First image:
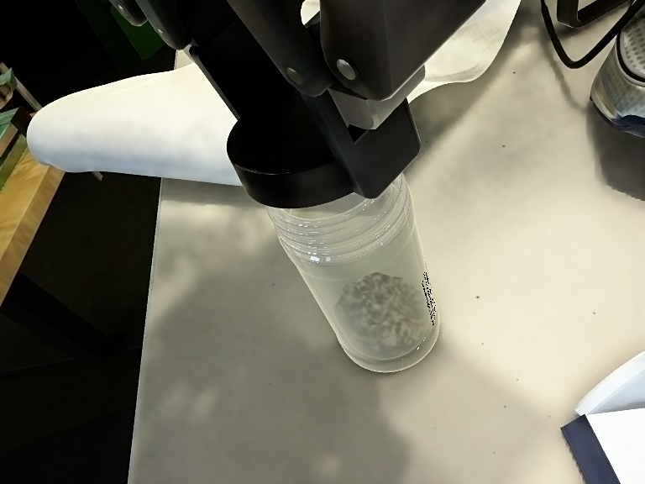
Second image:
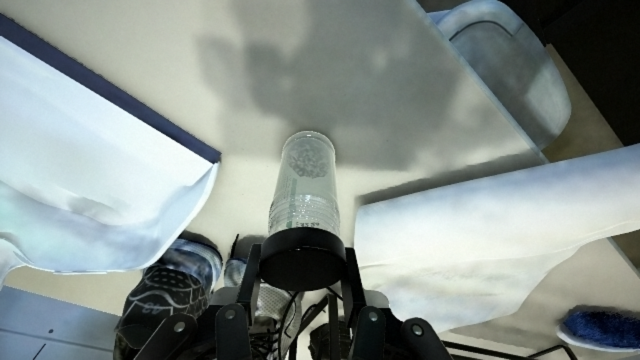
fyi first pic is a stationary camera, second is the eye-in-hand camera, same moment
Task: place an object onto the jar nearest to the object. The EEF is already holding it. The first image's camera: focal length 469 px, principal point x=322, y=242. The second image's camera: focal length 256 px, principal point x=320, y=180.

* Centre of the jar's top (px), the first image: x=327, y=173
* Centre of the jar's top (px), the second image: x=303, y=240
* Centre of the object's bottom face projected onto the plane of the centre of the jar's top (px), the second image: x=303, y=240
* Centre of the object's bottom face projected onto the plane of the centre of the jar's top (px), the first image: x=326, y=173
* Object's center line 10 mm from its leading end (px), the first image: x=308, y=125
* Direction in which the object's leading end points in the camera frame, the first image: [0.29, 0.68, 0.67]
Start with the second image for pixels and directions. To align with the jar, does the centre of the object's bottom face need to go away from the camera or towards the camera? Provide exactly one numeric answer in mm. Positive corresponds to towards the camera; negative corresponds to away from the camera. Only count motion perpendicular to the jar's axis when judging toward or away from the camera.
-0.1
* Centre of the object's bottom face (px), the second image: x=303, y=252
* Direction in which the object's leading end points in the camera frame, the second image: [-0.05, -0.68, 0.73]
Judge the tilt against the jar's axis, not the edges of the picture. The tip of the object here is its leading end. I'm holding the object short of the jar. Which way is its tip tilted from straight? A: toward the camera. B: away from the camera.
A
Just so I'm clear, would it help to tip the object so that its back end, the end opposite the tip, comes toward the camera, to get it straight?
Yes
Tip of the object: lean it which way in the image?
Right
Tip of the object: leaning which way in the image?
Left
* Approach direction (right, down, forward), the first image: [0.30, 0.61, 0.73]
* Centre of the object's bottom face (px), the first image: x=318, y=153
